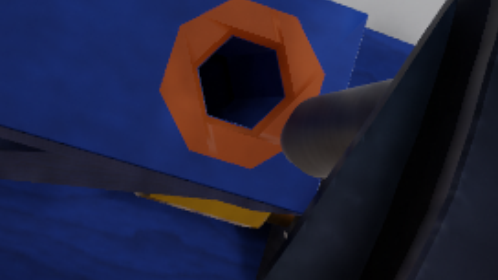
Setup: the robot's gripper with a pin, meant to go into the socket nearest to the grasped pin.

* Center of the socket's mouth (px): (244, 82)
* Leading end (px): (303, 140)
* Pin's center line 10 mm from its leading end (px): (343, 133)
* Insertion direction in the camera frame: [-0.53, 0.10, 0.84]
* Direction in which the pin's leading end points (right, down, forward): [-0.61, 0.18, 0.77]
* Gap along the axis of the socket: 26.1 mm
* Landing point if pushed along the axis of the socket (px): (230, 139)
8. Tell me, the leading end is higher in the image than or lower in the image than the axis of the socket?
Lower
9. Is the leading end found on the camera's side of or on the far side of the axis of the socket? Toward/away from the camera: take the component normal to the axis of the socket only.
Camera's side
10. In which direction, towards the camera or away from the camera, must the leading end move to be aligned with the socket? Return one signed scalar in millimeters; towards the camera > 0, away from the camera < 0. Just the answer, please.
-2.1
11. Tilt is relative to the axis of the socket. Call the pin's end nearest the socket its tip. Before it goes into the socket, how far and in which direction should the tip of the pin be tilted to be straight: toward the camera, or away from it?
6° away from the camera
